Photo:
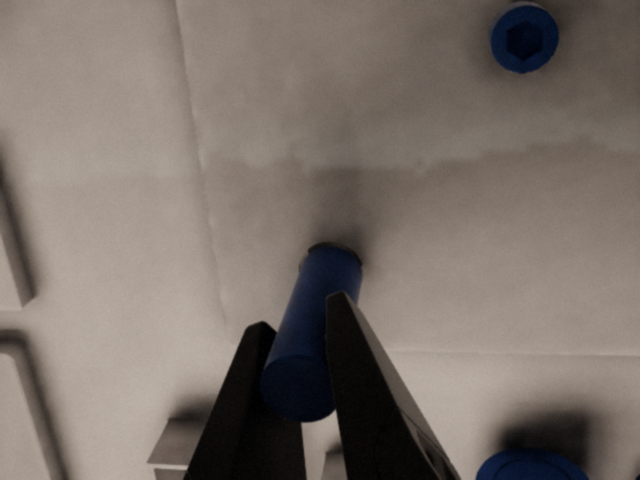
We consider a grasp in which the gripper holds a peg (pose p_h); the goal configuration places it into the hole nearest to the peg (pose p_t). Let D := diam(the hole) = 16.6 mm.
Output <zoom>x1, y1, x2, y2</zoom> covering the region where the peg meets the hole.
<zoom>230, 190, 460, 420</zoom>
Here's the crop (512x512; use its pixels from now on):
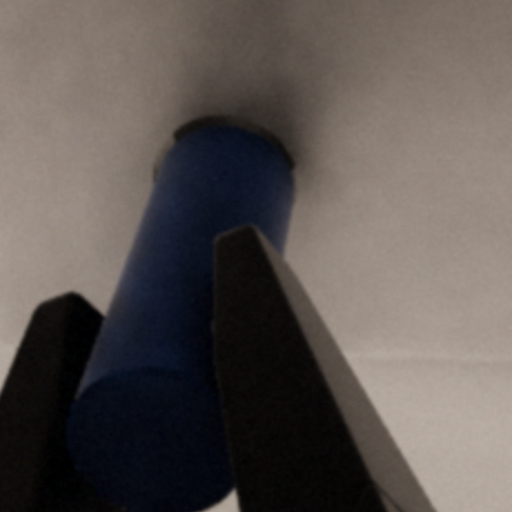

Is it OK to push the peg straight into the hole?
Yes. It's lined up and straight, so push it straight in.
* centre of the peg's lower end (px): (226, 186)
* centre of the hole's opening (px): (225, 181)
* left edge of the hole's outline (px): (155, 161)
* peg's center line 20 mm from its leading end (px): (202, 274)
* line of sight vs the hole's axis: 29°
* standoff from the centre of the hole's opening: 1.2 mm
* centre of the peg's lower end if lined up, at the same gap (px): (223, 186)
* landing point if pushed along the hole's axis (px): (227, 181)
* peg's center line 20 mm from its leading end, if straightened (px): (201, 275)
